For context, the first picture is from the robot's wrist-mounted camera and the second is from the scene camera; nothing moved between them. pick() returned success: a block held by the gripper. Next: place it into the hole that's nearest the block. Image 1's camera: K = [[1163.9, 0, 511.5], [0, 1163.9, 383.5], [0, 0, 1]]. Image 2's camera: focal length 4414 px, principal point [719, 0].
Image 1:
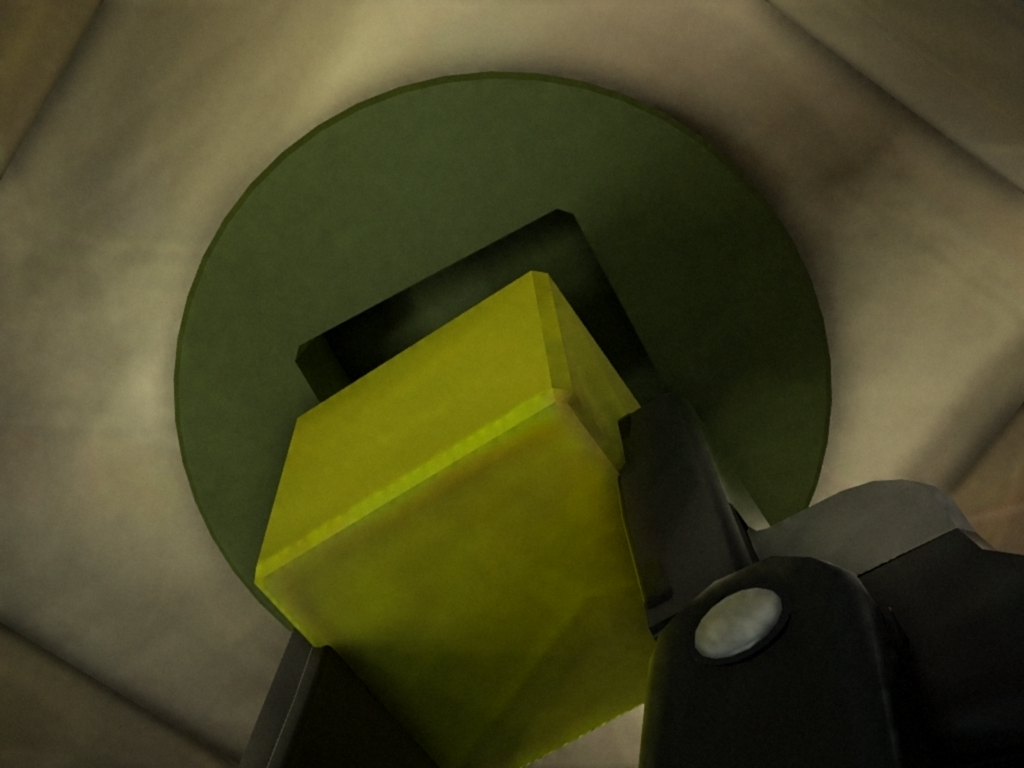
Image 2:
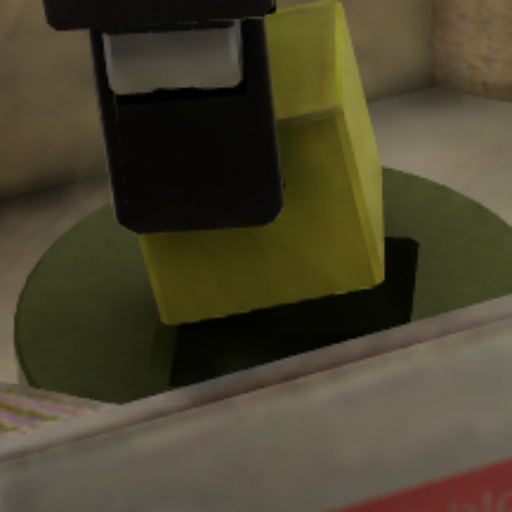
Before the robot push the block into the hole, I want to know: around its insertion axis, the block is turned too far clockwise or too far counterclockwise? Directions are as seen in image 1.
Too far counterclockwise
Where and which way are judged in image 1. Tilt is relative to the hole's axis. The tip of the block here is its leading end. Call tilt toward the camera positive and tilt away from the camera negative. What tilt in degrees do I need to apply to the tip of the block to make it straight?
-11°
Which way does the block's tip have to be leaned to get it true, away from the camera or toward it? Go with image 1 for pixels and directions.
Away
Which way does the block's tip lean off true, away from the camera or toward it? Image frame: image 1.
Toward
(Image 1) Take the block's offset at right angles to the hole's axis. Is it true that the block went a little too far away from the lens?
Yes
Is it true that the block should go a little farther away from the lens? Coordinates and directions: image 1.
No
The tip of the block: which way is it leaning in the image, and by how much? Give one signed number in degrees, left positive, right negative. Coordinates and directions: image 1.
4°
